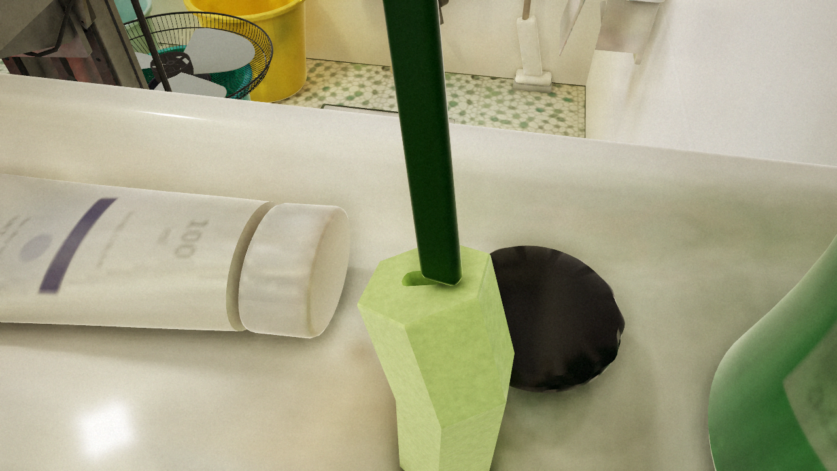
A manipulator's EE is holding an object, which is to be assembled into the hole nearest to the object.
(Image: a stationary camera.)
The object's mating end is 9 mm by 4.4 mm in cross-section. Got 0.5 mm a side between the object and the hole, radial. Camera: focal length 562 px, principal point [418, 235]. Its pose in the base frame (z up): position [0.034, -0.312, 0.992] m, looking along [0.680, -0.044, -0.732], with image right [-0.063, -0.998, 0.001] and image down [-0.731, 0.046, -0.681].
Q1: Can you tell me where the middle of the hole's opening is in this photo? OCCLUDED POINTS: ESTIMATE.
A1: [423, 277]
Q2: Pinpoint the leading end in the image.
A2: [442, 278]
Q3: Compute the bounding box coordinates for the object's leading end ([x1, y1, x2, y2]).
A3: [421, 269, 463, 288]
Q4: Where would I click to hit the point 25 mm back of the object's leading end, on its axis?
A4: [430, 174]
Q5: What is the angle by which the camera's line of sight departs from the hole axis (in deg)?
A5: 57 deg
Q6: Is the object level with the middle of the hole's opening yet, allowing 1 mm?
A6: Yes
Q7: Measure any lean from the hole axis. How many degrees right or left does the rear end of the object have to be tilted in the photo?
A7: 8° left.
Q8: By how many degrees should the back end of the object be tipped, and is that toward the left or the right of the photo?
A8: 8°, toward the left.
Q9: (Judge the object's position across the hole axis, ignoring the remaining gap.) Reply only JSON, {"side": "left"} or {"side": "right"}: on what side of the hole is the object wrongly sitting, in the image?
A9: {"side": "right"}
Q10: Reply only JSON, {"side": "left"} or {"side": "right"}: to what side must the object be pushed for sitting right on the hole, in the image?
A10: {"side": "left"}
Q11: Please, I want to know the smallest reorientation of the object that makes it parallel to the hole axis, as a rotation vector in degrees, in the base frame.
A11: [-8, 4, 2]
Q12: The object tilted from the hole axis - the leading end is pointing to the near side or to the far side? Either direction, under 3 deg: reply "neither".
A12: Far side
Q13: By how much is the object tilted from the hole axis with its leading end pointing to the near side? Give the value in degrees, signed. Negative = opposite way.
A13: -5
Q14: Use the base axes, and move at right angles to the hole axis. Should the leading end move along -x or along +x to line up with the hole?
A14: +x
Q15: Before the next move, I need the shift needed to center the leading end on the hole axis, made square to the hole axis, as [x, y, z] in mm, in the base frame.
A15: [3.0, 3.9, -2.0]
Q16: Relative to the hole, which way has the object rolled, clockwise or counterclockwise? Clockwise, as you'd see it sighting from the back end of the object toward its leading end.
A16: Clockwise
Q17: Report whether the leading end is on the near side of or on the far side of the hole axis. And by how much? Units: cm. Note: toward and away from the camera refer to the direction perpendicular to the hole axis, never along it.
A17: Near side, 0.4 cm
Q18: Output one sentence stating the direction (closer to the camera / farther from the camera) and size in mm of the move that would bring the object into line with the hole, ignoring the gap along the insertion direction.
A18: Move it 4 mm farther from the camera.
